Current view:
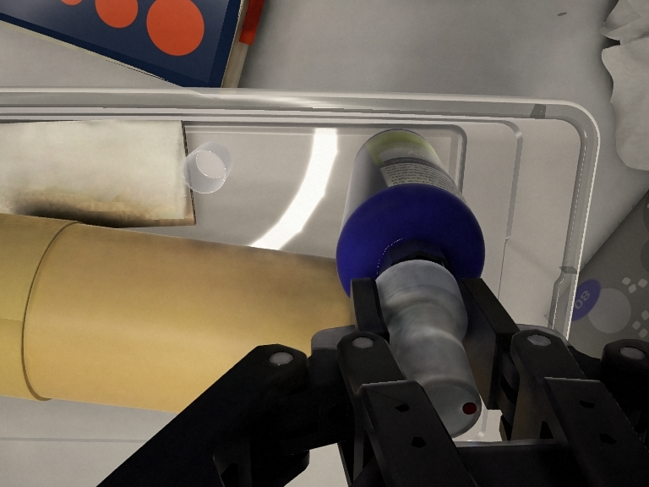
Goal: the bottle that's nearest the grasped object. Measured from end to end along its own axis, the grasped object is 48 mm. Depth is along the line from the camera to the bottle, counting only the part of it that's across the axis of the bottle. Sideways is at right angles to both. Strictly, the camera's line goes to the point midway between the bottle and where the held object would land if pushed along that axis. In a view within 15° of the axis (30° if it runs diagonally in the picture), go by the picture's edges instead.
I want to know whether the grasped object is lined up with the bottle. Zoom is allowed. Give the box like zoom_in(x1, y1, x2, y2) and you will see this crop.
zoom_in(280, 190, 550, 460)
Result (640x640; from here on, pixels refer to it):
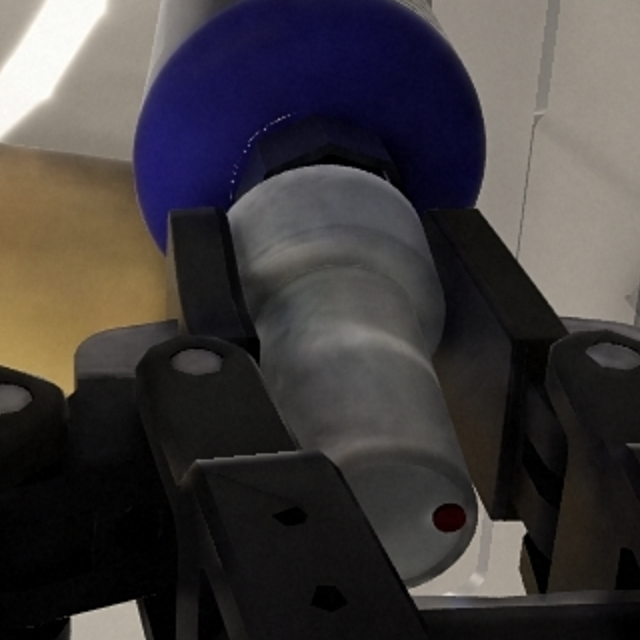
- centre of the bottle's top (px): x=331, y=225
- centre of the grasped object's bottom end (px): x=316, y=258
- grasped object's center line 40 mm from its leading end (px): x=384, y=471
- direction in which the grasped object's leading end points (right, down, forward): [-0.03, -0.45, 0.89]
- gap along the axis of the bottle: 2.2 mm
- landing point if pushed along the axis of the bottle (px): x=313, y=251

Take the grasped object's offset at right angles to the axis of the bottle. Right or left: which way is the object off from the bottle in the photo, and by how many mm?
Left, 3.3 mm

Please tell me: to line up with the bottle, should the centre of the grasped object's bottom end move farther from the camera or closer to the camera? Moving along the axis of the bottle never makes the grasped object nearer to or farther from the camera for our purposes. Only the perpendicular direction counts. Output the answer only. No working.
closer

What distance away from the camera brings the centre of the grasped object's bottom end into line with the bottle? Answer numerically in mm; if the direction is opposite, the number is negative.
-2.6

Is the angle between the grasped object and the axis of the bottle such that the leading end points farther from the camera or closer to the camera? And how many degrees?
closer, 8°
